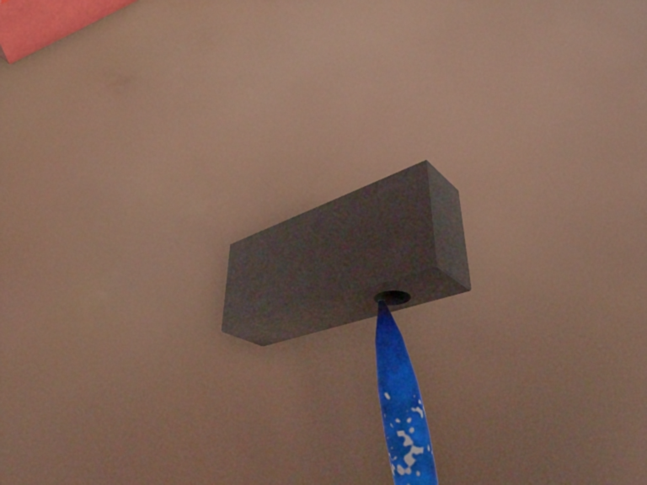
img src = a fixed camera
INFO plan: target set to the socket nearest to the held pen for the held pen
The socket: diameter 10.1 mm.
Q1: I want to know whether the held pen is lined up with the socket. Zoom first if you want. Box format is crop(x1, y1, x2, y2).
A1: crop(270, 250, 450, 430)
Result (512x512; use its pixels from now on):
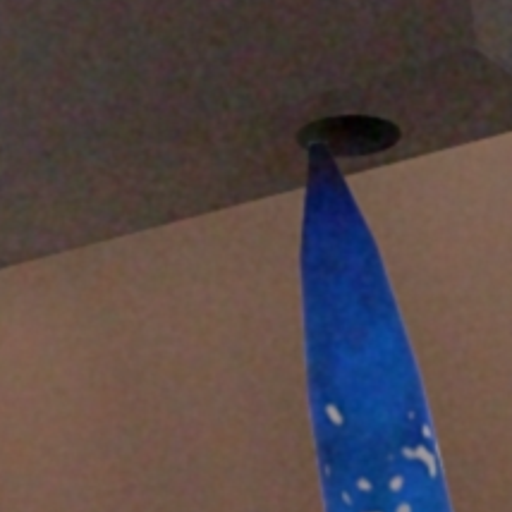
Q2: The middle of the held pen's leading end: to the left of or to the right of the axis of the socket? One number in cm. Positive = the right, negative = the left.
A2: -0.29
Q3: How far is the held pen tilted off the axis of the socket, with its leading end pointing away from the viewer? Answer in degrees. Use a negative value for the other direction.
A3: -16
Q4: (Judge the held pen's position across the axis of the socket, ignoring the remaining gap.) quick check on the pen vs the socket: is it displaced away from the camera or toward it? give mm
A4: toward the camera, 2.9 mm
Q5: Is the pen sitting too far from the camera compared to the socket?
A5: No
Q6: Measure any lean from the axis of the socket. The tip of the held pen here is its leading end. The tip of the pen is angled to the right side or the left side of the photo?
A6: It is angled to the left side.
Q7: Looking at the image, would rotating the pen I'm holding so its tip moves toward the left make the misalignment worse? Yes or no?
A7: Yes
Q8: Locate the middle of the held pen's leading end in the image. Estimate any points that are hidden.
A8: [317, 142]
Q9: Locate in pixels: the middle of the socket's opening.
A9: [348, 136]
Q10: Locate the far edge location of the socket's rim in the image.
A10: [348, 156]
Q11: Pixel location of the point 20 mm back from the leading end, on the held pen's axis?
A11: [358, 360]
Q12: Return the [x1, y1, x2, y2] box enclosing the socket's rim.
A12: [295, 115, 401, 156]
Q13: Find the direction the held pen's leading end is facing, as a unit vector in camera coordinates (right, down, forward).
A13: [-0.16, -0.96, 0.24]
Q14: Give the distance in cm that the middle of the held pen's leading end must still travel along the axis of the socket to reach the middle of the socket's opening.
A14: 0.17 cm
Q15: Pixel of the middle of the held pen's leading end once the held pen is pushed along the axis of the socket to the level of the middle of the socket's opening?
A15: [316, 125]
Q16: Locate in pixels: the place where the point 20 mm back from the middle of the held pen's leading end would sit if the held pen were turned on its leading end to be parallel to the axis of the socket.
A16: [326, 355]
